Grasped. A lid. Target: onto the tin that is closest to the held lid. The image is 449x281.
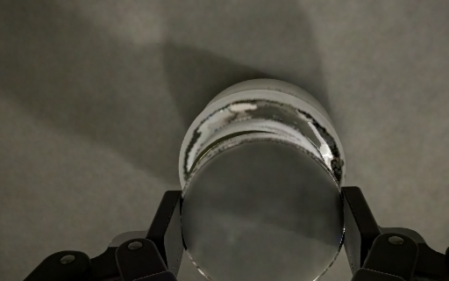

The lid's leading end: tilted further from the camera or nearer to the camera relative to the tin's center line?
Further
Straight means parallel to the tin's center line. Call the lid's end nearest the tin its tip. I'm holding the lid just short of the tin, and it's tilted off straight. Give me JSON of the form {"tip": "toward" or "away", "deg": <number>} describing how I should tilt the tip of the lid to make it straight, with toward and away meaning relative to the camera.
{"tip": "toward", "deg": 11}
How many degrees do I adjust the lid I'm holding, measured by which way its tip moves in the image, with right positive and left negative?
3°
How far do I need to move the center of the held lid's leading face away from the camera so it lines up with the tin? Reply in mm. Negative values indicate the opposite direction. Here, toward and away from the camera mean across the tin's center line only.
-0.1
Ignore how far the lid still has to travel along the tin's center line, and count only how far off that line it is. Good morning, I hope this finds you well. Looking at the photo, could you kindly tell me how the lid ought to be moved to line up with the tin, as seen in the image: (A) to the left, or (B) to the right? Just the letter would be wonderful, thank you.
A
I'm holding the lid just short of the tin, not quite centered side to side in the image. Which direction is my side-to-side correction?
Leftward.
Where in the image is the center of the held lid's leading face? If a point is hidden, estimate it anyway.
(261, 210)
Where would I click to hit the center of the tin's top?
(255, 199)
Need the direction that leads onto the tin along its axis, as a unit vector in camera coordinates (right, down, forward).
[0.14, -0.34, 0.93]
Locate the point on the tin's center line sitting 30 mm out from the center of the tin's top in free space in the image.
(248, 238)
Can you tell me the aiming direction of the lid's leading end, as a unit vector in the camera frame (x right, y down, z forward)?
[0.06, -0.16, 0.98]
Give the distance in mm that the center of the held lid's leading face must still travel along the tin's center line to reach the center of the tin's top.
8.5 mm
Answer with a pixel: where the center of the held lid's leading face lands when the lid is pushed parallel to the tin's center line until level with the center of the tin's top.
(262, 201)
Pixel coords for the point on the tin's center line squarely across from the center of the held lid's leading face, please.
(253, 209)
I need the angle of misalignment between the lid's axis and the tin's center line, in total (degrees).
11
